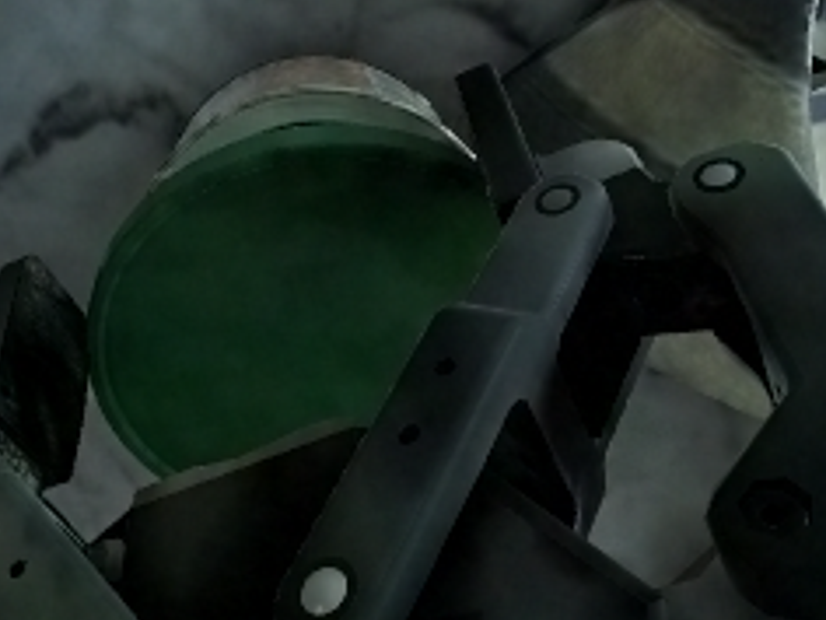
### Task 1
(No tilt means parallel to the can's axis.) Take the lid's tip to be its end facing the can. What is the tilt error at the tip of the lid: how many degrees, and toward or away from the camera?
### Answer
17° toward the camera

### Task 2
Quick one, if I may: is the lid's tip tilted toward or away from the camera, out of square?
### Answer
Toward

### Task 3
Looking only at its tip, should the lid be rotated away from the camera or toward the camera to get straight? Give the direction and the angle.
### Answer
Away from the camera, 17°
